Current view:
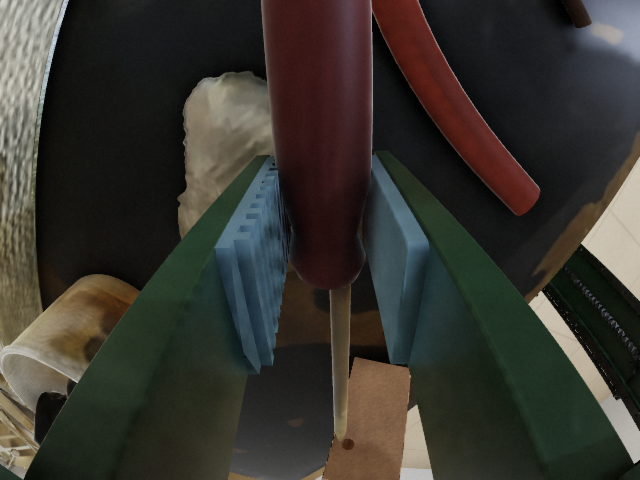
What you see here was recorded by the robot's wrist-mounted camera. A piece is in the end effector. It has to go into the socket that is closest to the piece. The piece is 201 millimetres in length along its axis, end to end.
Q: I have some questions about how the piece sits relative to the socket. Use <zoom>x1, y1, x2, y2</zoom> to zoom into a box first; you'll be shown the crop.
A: <zoom>300, 380, 400, 480</zoom>
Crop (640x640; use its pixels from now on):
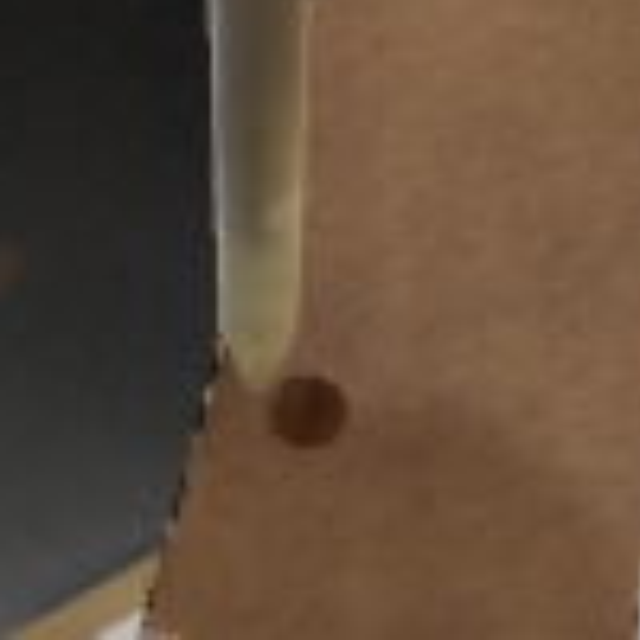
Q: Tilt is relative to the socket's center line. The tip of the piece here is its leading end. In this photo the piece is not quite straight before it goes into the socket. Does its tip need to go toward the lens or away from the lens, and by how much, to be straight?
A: Toward the lens, 6°
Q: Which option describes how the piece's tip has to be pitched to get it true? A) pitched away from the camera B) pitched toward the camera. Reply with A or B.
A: B
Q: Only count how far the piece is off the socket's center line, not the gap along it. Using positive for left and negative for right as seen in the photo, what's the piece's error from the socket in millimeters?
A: +5 mm
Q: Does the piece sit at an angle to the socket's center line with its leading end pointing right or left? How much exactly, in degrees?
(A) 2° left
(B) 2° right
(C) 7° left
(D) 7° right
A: D
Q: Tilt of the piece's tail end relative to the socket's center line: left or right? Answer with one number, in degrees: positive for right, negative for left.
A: -7
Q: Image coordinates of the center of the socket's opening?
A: [306, 411]
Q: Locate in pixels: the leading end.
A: [257, 380]
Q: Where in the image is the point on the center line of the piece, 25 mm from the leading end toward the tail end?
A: [255, 256]
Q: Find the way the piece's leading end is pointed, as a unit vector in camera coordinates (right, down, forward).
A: [0.05, 0.84, 0.54]
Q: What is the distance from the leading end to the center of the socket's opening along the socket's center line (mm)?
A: 5 mm
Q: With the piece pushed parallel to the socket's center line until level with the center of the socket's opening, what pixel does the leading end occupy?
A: [249, 406]
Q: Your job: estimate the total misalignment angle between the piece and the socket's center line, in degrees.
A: 9°
